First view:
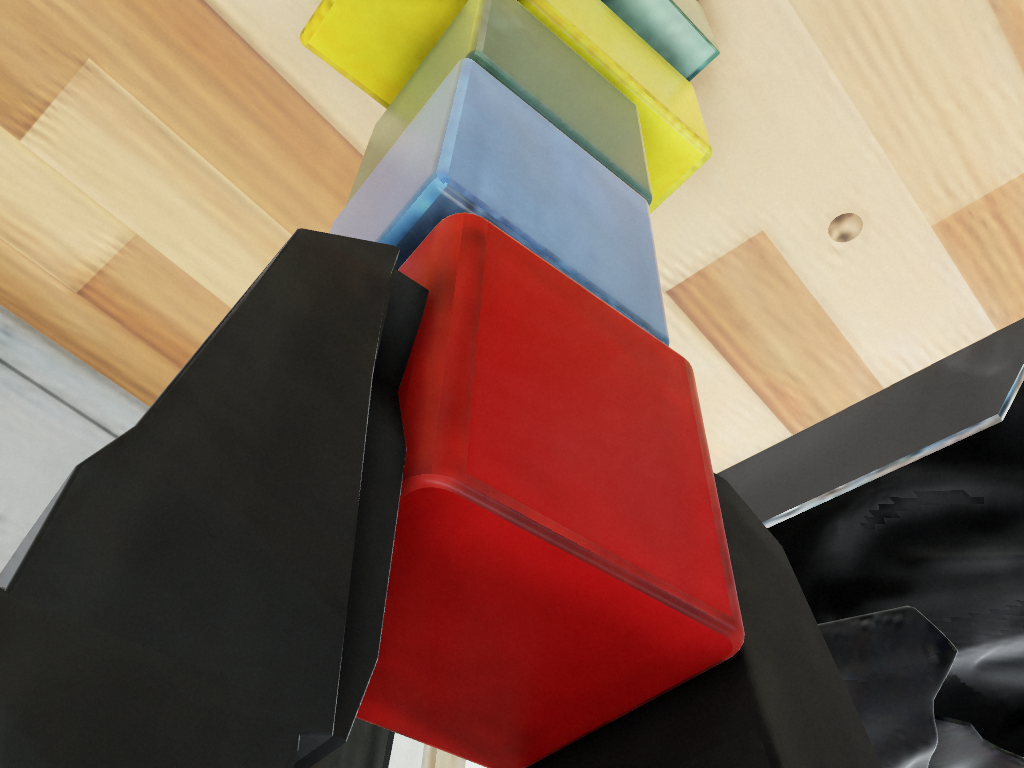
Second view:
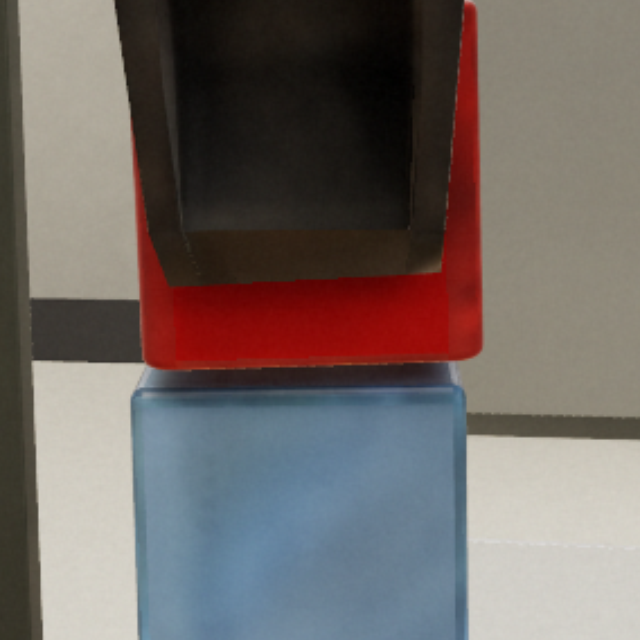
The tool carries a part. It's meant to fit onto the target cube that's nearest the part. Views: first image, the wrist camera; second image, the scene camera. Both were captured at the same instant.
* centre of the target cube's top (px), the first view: [469, 359]
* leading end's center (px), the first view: [493, 381]
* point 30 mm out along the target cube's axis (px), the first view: [438, 612]
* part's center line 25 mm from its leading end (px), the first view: [478, 597]
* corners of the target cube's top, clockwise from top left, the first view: [436, 171], [676, 349], [493, 499], [270, 369]
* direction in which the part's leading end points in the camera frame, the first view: [0.03, -0.67, 0.75]
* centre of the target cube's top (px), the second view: [301, 354]
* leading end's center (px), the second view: [314, 330]
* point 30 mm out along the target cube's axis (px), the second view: [295, 23]
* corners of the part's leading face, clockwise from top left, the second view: [166, 302], [465, 293], [486, 363], [139, 373]
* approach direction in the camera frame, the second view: [0.02, 0.99, 0.16]
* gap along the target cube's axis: 2.7 mm
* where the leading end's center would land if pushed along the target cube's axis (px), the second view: [314, 359]
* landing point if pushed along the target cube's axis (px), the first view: [494, 364]
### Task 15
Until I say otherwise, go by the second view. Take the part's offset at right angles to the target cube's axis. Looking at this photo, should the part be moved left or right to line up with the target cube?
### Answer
It should be moved left.
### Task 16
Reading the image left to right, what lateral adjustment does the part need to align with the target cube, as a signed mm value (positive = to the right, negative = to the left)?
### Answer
-1.2 mm
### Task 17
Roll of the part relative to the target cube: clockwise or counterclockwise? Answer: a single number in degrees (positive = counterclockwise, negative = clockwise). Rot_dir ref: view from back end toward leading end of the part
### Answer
1
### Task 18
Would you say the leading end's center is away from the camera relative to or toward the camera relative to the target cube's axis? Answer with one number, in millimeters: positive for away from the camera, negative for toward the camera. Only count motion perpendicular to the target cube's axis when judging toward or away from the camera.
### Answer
-2.3
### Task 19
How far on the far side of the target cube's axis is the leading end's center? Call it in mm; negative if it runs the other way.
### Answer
-2.3
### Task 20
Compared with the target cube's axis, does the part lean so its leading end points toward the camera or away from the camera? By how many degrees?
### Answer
away, 1°
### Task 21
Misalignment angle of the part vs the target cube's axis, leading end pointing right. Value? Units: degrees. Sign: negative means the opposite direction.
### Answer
1
